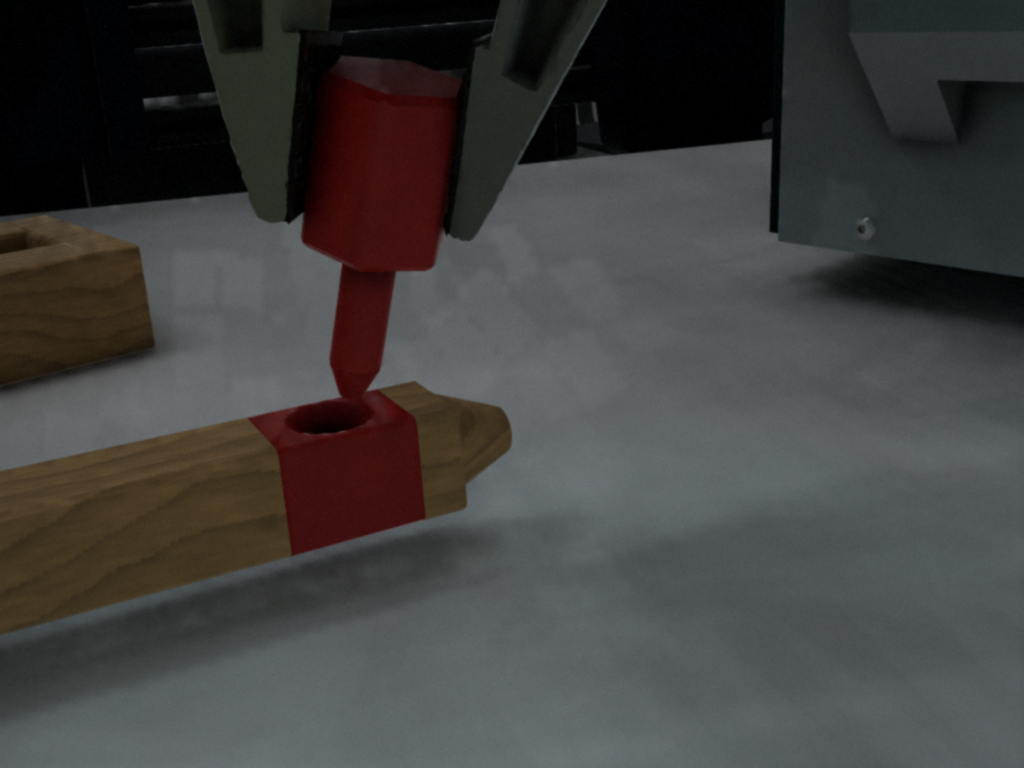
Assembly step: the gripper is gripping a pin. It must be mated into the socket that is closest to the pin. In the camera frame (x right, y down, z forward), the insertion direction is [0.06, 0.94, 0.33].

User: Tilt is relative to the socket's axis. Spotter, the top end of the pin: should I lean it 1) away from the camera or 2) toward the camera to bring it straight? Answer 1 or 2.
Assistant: 1
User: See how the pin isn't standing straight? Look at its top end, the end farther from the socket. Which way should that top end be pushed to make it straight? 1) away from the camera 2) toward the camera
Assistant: 1
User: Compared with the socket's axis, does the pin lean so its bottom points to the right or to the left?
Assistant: left
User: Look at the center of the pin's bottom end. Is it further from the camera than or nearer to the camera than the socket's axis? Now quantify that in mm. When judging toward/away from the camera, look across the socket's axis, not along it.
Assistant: nearer, 6.2 mm
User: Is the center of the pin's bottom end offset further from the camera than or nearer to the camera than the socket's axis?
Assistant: nearer
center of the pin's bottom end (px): x=350, y=395
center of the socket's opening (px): x=329, y=417
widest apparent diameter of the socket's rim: 82 px
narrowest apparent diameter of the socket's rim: 27 px
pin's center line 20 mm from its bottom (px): x=370, y=260
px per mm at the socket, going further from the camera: 2.4
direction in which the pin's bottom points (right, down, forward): [-0.19, 0.87, 0.46]
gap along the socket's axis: 5.0 mm
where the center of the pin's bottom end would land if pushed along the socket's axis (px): x=354, y=429
